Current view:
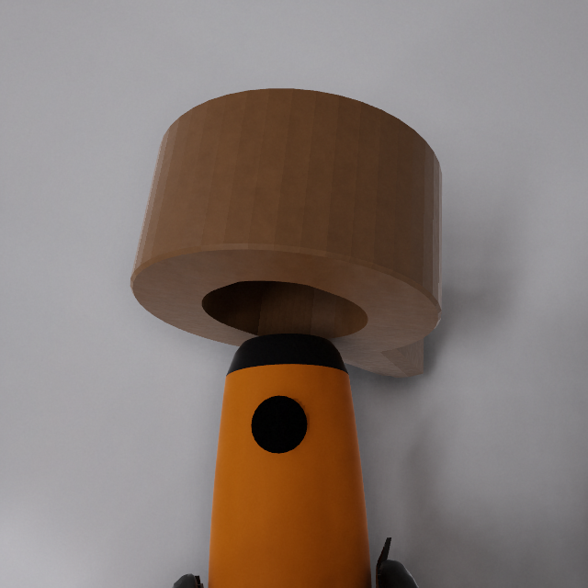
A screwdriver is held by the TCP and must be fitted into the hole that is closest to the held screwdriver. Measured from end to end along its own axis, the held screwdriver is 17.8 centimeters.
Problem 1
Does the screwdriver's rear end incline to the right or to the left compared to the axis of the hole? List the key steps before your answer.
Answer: Leading end at (286, 345)
30 mm back along its center line: (289, 519)
If it were straight, that would be at (268, 518)
The difference has a component of 20.7 px to the right
At about 6.01 px/mm, that's 20.7 / 6.01 = 3.4 mm
Its rear end leans asin(3.4 / 30) = 7° that way, so its leading end points to the left
Final answer: right
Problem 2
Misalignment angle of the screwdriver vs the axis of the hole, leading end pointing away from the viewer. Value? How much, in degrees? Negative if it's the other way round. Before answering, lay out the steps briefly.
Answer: If it were straight, the screwdriver would be seen about 74° from end-on
It's seen about 74° from end-on
Its rear end leans 74 - 74 = 0°
Final answer: 0
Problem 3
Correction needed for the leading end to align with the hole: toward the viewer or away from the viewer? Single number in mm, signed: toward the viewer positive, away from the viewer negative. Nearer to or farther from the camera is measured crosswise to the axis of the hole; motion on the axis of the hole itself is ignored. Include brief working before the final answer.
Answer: Leading end at (286, 345), hole at (284, 315)
Gap along the axis ≈ 1.8 mm
Pushed straight in, it lands at (287, 336)
Its miss has a component of 20.6 px away from the viewer
Scale that way ≈ 1.71 px/mm
Offset = 20.6 / 1.71 = 12.0 mm
Final answer: 12.0
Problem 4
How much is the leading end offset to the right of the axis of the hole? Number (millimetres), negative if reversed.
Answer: 1.0
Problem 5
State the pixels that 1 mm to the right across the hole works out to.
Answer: 6.0
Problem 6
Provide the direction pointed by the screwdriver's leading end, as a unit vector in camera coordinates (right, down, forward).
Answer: [-0.02, -0.93, 0.36]
